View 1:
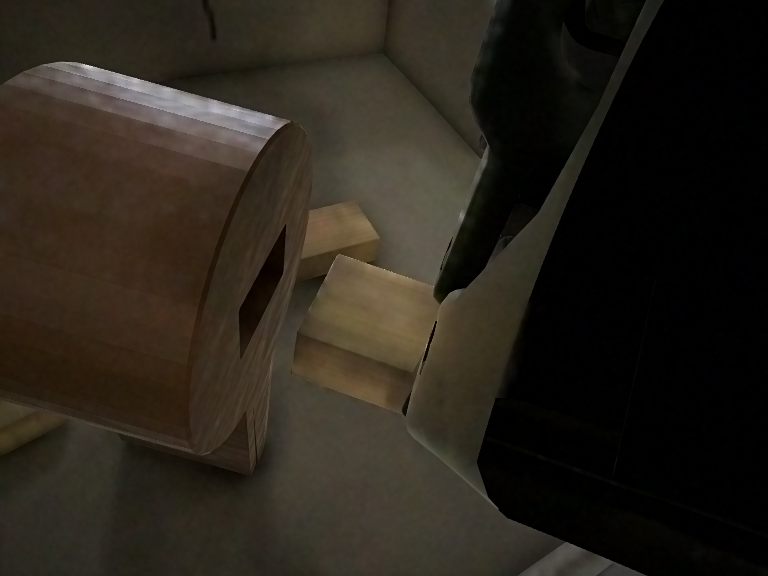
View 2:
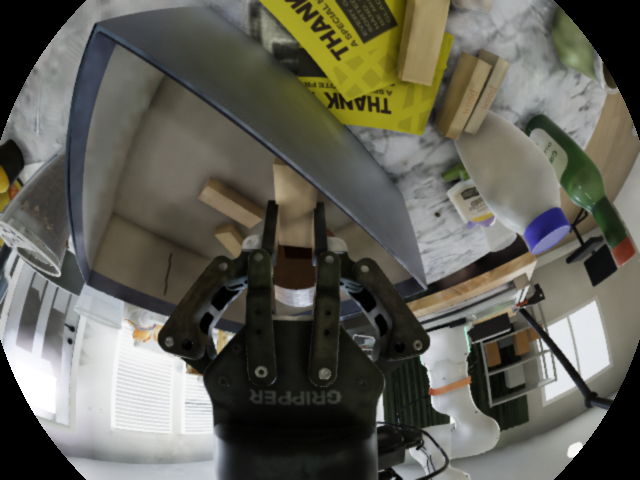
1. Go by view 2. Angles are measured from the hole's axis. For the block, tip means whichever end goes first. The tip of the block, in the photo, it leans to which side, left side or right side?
left

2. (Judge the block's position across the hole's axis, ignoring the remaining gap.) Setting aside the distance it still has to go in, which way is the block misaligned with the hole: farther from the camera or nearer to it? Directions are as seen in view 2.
Farther

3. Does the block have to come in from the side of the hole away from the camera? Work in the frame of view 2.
Yes

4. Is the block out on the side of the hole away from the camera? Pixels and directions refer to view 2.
Yes

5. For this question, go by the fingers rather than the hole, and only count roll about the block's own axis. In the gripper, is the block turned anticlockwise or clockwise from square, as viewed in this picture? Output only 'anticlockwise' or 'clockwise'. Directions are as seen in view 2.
clockwise

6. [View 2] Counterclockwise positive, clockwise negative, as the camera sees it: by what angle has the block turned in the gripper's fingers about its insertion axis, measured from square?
-5.2°

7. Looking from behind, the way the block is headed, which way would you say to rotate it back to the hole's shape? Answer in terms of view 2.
Counterclockwise.

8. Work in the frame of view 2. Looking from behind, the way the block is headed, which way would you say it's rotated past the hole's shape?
Clockwise.
